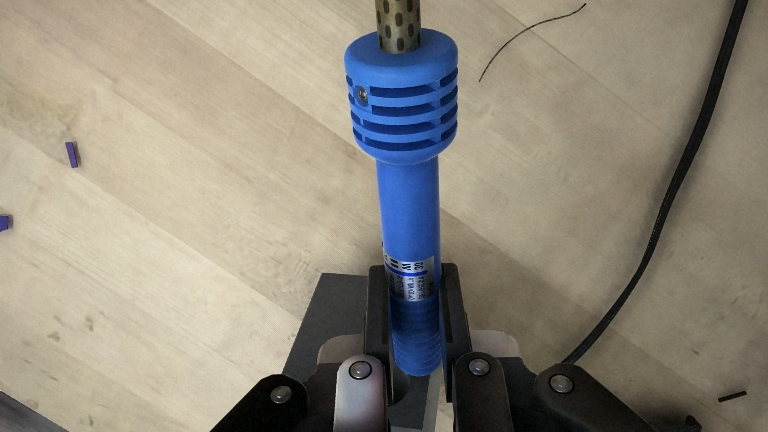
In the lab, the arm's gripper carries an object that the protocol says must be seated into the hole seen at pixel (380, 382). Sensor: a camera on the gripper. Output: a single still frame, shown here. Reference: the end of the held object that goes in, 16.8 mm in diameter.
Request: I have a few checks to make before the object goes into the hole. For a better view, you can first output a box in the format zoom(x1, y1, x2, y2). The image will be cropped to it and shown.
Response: zoom(310, 212, 530, 432)
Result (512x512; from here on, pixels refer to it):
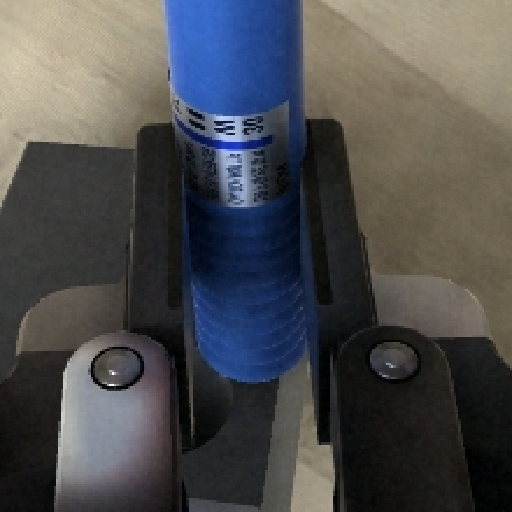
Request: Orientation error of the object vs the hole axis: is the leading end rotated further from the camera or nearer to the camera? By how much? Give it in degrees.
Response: 2 degrees further
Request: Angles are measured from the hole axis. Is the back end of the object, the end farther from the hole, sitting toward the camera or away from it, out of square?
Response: Toward the camera
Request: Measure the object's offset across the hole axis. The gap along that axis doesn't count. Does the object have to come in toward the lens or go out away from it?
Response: out
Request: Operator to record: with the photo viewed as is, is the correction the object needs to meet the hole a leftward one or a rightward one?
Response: Leftward
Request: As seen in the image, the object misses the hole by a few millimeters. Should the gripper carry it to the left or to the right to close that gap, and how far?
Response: To the left, 14.4 mm
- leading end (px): [252, 336]
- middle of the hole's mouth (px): [163, 396]
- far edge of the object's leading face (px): [247, 292]
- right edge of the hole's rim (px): [232, 391]
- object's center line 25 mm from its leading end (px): [245, 223]
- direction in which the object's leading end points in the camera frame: [0.08, 0.78, 0.62]
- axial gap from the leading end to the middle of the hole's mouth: 15.9 mm
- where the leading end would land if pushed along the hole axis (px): [255, 401]
